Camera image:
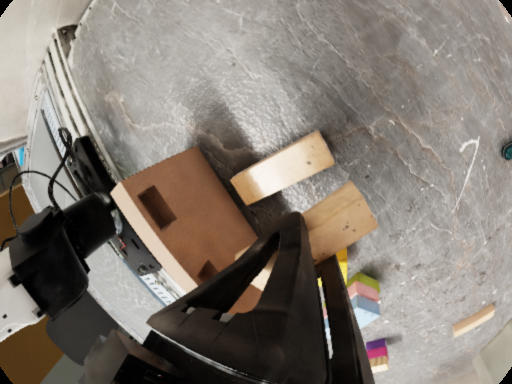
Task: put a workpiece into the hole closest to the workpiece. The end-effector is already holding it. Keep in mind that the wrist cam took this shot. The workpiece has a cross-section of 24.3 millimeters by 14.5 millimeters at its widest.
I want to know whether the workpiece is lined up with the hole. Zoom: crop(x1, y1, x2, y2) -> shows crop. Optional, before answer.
crop(120, 84, 420, 384)
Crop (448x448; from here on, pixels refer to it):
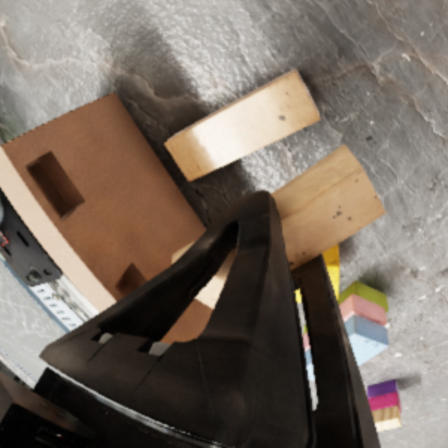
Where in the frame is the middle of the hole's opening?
[141, 294]
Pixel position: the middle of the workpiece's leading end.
[192, 282]
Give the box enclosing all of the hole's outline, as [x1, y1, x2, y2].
[114, 261, 165, 326]
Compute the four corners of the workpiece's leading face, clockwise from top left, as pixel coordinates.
[172, 253], [211, 281], [212, 309], [170, 283]
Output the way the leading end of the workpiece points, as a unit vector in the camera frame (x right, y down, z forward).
[-0.77, 0.56, 0.32]
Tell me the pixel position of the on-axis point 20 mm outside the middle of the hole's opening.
[175, 286]
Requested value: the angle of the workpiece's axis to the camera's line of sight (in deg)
58°
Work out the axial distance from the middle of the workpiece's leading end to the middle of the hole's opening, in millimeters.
27 mm
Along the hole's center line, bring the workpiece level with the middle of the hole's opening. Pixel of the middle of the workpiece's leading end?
[143, 293]
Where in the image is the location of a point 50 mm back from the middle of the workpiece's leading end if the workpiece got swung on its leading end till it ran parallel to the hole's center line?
[314, 246]
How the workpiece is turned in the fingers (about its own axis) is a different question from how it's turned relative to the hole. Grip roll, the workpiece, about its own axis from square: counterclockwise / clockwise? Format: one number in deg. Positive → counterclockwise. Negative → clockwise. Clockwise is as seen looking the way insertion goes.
7
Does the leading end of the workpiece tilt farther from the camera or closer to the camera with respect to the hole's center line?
closer
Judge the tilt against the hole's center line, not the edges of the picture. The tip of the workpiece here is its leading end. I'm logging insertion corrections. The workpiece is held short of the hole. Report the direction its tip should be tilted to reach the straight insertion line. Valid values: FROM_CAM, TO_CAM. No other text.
FROM_CAM
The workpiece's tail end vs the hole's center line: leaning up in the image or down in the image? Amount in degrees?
up, 11°
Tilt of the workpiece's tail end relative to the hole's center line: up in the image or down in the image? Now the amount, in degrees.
up, 11°
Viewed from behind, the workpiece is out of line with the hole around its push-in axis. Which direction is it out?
Counterclockwise
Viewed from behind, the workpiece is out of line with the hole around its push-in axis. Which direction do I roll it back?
Clockwise
